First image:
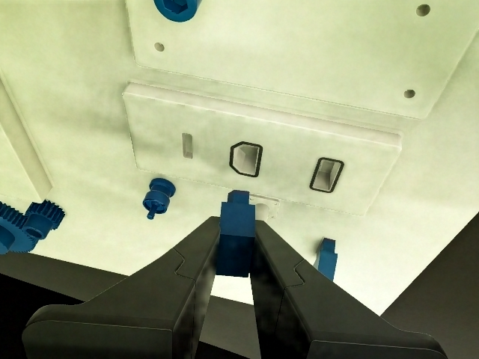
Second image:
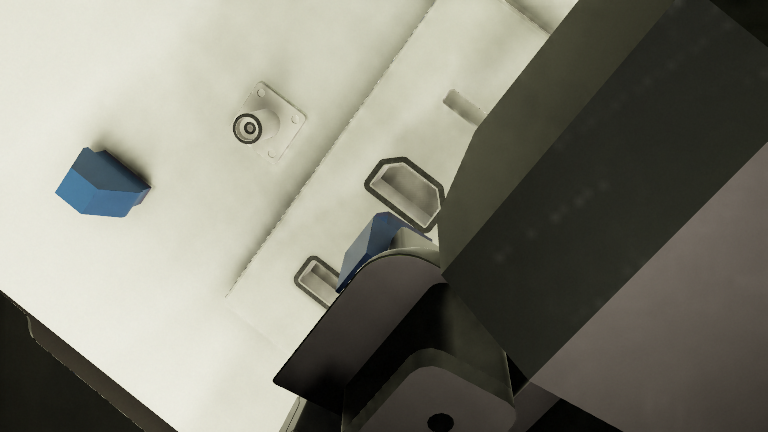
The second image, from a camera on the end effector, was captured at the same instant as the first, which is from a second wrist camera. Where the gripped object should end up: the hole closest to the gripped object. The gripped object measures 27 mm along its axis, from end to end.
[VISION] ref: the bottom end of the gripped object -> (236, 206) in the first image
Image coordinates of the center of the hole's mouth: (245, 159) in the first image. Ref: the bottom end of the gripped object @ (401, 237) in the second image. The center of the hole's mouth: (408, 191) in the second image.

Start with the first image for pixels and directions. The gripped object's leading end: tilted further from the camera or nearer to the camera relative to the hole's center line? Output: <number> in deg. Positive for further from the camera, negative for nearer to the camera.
15

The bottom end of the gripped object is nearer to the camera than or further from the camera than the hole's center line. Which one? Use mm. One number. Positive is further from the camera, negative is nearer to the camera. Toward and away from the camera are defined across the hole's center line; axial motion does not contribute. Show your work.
The first image: leading end at (236, 206), hole at (245, 159)
The second image: leading end at (401, 237), hole at (408, 191)
Let g be the gap along the axis, d the offset away from the first image's camera, and s the offset to the right in the first image
s ≈ 1.6 mm
In the first image it looks 18.8 mm out along the axis: 0.75 g + 0.66 d = 18.8
In the second image it looks 6.6 mm across the axis (down is positive): -1.0 d + 0.06 s = 6.6
Solving: g = 30.8 mm, d = -6.5 mm
Answer: -6.5
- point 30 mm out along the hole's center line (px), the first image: (230, 212)
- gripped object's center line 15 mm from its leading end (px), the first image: (235, 233)
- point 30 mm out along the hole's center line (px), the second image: (386, 213)
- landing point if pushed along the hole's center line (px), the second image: (422, 211)
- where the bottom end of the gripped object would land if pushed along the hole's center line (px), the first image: (251, 151)

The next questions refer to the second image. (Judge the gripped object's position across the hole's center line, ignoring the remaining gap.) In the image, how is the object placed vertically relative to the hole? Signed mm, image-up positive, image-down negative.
-5.5 mm
